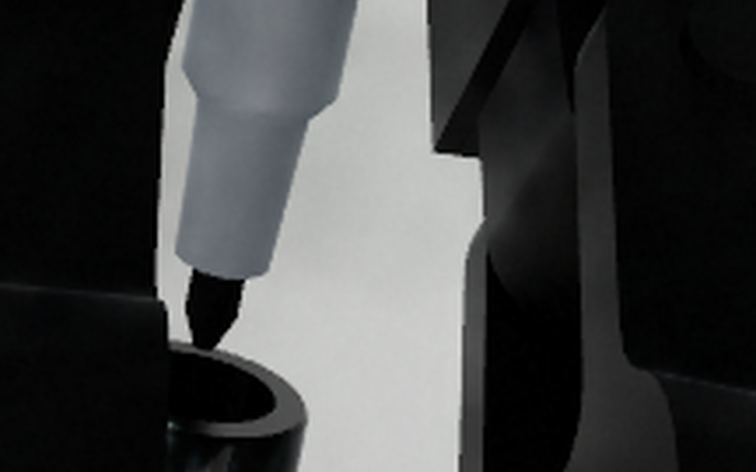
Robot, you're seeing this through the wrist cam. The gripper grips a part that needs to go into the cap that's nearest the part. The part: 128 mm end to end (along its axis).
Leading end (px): [203, 347]
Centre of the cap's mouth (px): [194, 385]
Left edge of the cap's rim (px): [111, 366]
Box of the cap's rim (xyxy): [112, 350, 275, 423]
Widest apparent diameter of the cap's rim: 167 px
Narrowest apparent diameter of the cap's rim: 64 px
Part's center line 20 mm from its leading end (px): [260, 72]
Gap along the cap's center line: 2 mm
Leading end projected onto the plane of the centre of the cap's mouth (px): [197, 376]
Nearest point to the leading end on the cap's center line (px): [200, 355]
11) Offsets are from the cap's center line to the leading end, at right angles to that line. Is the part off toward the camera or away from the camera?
away from the camera
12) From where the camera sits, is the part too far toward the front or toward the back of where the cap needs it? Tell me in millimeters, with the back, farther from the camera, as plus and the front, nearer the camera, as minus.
+2 mm
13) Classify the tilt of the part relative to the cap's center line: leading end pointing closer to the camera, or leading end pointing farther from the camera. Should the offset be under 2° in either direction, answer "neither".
Farther
